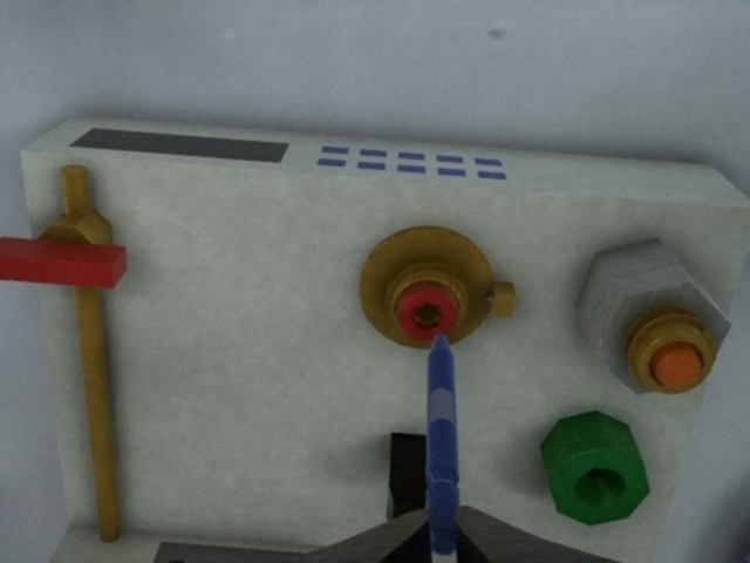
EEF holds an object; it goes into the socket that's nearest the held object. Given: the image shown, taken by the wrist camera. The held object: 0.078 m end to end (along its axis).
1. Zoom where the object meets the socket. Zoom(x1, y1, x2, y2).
zoom(380, 260, 530, 410)
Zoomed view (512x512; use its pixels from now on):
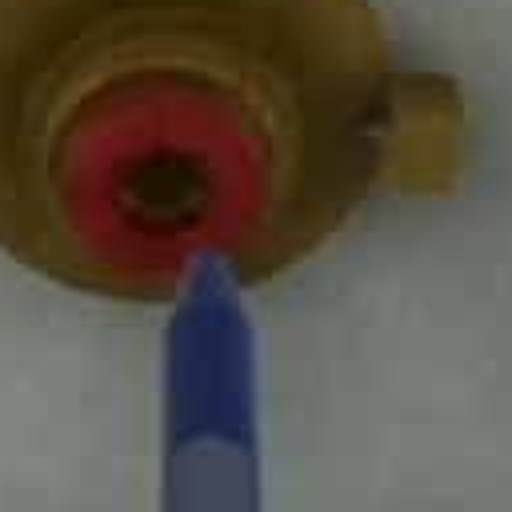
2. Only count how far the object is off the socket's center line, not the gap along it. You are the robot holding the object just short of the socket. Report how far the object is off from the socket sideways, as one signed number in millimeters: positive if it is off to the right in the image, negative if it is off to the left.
+4 mm
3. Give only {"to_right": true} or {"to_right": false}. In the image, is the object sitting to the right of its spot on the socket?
{"to_right": true}
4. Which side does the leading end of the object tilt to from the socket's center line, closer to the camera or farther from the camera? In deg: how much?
Closer, 5°
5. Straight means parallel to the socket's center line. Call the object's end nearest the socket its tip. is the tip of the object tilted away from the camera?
no
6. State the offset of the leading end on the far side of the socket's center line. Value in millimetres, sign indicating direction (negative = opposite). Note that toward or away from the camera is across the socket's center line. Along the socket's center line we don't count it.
2
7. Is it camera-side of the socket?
No.
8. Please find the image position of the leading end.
[207, 263]
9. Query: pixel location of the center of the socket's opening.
[162, 199]
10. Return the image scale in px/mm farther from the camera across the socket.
9.9
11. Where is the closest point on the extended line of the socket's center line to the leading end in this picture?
[163, 245]
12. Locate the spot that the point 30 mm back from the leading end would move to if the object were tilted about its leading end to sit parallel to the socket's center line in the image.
[220, 459]
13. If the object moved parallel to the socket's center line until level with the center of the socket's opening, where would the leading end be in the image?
[204, 217]
